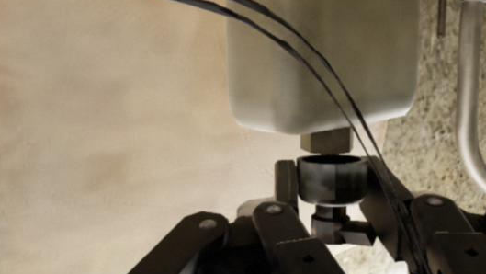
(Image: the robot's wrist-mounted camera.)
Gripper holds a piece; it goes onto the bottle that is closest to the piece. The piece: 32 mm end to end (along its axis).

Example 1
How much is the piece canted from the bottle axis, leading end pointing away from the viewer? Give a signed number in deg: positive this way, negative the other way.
5

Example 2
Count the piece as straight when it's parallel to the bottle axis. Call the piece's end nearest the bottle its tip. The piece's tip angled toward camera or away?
away

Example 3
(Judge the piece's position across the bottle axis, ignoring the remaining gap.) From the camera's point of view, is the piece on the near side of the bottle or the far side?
The near side.

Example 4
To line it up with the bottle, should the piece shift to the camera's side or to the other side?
the other side

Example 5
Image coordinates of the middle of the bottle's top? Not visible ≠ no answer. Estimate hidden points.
(326, 148)

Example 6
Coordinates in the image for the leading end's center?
(331, 157)

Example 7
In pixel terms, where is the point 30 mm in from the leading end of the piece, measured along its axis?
(330, 237)

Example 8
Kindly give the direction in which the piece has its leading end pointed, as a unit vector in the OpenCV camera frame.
[0.00, -1.00, -0.08]

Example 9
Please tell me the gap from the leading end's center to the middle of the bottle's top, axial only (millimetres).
2.1 mm

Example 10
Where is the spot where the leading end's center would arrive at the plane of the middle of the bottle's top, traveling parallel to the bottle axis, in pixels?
(331, 152)
